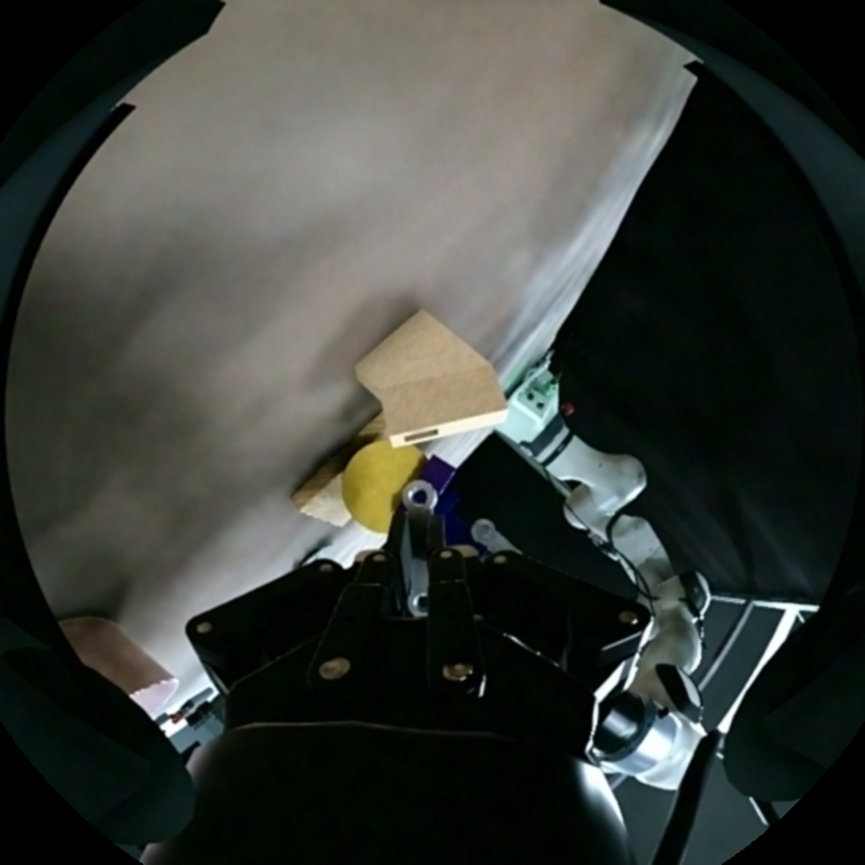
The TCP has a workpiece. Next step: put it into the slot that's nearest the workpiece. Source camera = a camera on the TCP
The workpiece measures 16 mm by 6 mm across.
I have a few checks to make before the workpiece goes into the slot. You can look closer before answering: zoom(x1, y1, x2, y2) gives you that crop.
zoom(270, 370, 510, 610)
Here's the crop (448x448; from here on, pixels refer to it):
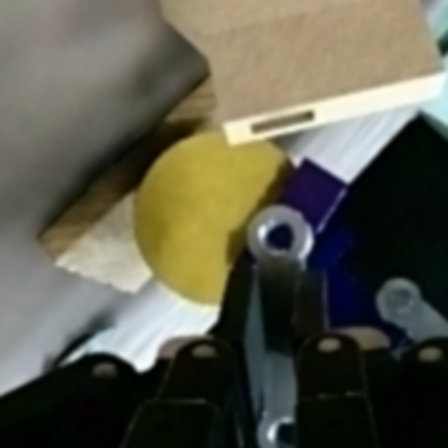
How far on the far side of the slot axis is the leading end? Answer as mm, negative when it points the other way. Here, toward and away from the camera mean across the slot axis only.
6.1
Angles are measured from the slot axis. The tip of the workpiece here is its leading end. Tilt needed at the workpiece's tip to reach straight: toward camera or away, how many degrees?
Away, 9.3°
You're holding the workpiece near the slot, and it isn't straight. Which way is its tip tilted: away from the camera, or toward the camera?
toward
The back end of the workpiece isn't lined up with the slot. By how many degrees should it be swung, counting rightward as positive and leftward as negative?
+11.3°
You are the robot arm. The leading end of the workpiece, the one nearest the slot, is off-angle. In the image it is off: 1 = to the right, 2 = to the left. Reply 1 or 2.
1
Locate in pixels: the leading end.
(278, 206)
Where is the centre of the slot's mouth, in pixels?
(282, 122)
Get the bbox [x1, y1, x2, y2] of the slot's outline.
[249, 109, 314, 135]
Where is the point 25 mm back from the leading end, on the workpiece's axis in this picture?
(282, 303)
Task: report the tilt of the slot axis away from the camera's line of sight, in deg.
65.8
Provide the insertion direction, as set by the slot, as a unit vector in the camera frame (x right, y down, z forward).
[-0.24, -0.88, 0.41]
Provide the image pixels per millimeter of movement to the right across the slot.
3.8
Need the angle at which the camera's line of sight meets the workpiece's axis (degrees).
82.4
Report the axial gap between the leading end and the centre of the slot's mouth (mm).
20.3
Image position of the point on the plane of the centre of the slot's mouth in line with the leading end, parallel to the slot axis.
(261, 137)
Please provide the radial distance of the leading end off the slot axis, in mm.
8.9
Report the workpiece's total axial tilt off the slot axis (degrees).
14.6
